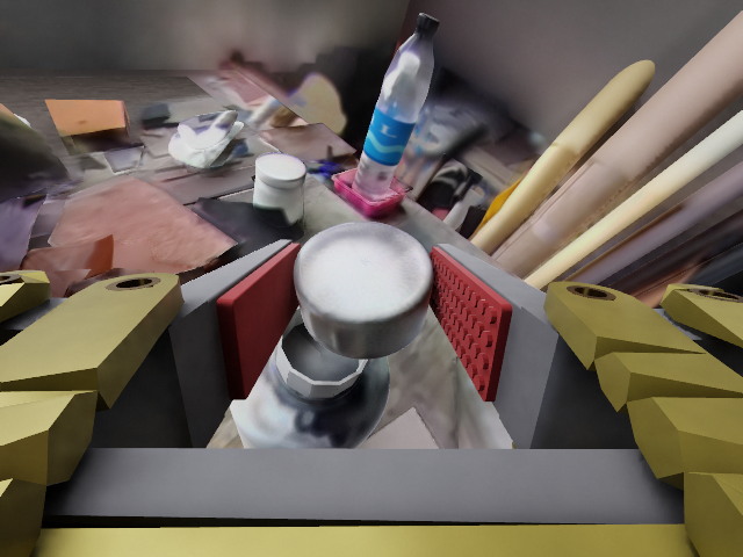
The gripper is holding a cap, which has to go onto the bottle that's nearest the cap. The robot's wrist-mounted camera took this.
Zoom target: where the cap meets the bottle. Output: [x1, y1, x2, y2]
[200, 220, 470, 490]
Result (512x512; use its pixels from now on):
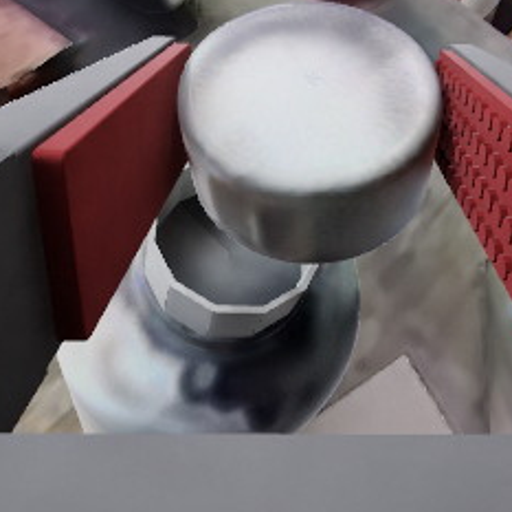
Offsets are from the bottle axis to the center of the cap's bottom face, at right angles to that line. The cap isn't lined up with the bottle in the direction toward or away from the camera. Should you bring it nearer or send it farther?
Nearer
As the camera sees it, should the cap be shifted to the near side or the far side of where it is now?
the near side
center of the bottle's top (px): (240, 224)
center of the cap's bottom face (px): (311, 154)
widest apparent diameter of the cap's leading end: 237 px
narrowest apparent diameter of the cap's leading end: 194 px
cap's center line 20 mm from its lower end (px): (313, 87)
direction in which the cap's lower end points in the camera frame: [-0.03, 0.65, 0.76]
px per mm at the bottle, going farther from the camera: 3.8
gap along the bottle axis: 28.1 mm
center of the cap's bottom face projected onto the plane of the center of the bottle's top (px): (280, 219)
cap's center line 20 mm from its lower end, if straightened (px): (342, 91)
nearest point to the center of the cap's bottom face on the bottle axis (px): (266, 158)
